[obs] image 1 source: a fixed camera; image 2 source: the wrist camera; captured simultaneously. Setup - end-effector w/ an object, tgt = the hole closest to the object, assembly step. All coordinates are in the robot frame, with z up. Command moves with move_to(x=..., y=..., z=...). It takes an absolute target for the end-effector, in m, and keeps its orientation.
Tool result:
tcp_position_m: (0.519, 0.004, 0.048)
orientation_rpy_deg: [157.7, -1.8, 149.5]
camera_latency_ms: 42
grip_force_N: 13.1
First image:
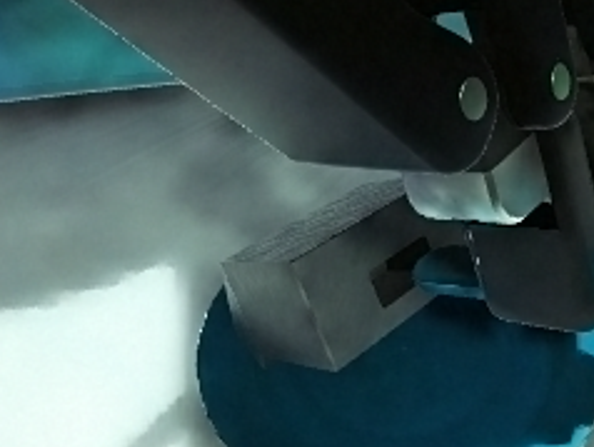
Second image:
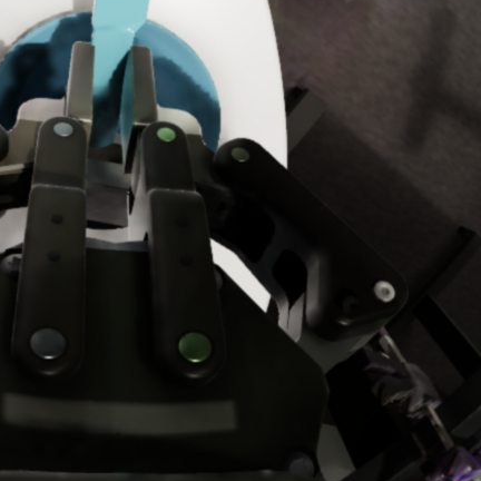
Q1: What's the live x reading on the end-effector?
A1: 0.519
